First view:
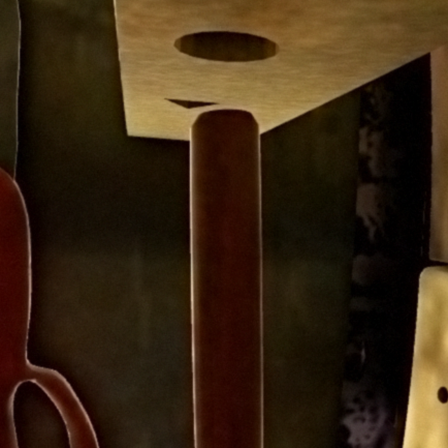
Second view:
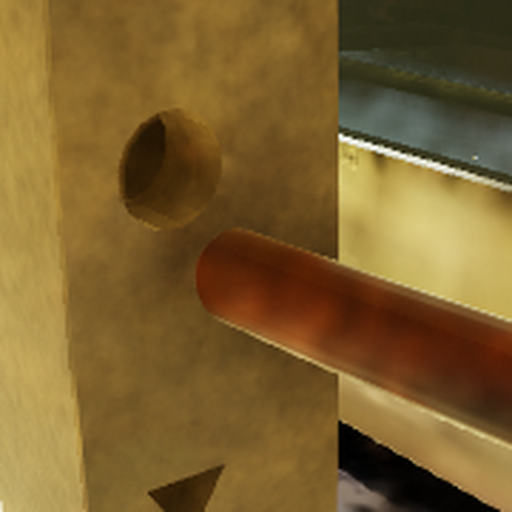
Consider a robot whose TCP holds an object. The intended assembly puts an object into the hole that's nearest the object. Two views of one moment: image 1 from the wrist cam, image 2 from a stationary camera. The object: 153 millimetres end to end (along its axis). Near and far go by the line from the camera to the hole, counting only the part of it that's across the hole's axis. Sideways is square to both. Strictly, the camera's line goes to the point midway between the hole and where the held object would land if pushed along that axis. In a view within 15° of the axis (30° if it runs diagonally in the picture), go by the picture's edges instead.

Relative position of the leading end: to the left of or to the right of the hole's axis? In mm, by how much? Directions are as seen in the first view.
0 mm
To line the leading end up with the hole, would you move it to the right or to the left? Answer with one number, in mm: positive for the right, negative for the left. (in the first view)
0
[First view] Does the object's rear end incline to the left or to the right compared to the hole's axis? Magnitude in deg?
4° right
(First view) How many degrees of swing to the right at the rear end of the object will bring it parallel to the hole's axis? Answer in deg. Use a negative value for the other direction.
-4
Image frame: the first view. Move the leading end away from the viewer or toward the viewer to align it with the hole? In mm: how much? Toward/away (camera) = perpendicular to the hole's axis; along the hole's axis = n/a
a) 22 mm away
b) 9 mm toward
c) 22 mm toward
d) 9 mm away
b
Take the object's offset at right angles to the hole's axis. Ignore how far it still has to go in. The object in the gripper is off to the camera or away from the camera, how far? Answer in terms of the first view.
Away from the camera, 9 mm.
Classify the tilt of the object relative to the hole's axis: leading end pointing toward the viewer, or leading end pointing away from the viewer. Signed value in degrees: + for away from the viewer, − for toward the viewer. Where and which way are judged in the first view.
1
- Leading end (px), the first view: (225, 114)
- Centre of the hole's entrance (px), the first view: (226, 48)
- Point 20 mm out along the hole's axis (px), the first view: (216, 226)
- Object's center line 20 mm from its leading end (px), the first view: (226, 272)
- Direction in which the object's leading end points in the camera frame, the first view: [-0.01, -0.98, 0.19]
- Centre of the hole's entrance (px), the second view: (171, 170)
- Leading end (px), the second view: (222, 269)
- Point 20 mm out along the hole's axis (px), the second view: (292, 220)
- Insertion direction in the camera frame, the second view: [-0.57, -0.14, 0.81]
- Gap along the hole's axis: 6 mm
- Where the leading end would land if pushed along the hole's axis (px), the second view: (189, 251)
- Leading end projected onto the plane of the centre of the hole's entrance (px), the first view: (227, 67)
